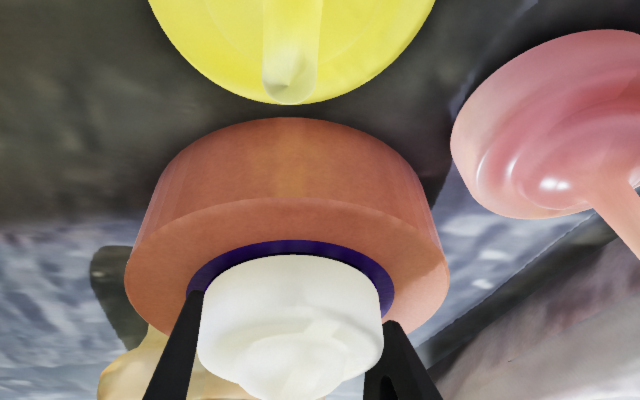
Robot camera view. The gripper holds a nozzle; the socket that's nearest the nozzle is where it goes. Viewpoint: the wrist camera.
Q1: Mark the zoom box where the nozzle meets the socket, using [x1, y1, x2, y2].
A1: [130, 100, 430, 400]
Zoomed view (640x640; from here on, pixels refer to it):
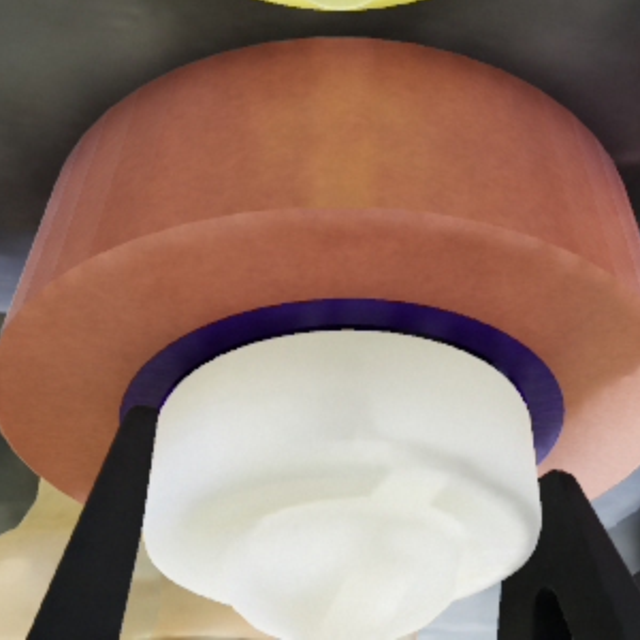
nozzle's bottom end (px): (344, 436)
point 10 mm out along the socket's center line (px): (343, 504)
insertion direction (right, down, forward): [-0.04, -0.73, 0.68]
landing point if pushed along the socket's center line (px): (344, 430)
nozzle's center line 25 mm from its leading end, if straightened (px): (342, 620)

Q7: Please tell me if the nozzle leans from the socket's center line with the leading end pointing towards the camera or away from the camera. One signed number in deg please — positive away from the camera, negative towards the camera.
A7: 0

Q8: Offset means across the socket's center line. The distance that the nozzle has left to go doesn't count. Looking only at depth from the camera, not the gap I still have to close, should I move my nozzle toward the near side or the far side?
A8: Toward the far side.

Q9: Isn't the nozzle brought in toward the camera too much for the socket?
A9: Yes
